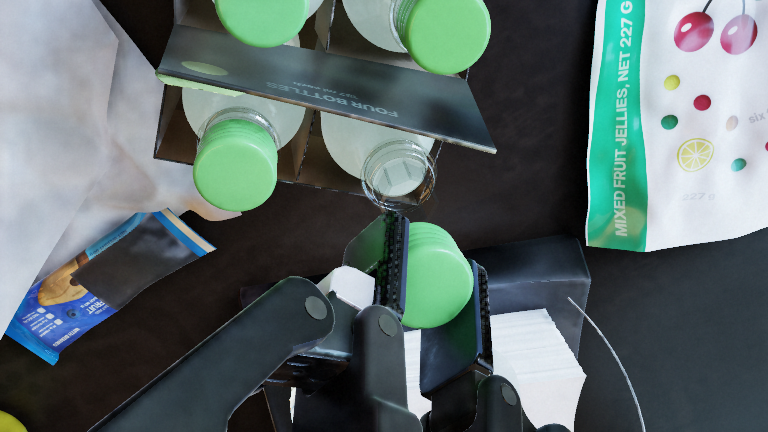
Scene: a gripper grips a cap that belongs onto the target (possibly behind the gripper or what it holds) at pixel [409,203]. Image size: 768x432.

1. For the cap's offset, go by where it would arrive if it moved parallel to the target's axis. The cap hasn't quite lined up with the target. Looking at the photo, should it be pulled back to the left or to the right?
It should be pulled back to the right.
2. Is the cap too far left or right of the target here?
left
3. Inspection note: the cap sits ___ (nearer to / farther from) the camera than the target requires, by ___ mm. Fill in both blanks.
Farther from, 1 mm
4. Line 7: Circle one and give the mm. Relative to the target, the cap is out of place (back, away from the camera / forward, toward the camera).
Back, away from the camera, 1 mm
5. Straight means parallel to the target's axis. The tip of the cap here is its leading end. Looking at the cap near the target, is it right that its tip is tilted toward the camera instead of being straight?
No
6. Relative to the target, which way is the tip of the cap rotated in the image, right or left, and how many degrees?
Left, 4 degrees
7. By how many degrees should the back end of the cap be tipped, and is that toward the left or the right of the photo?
4°, toward the left.
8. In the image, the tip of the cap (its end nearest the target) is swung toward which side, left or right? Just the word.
left
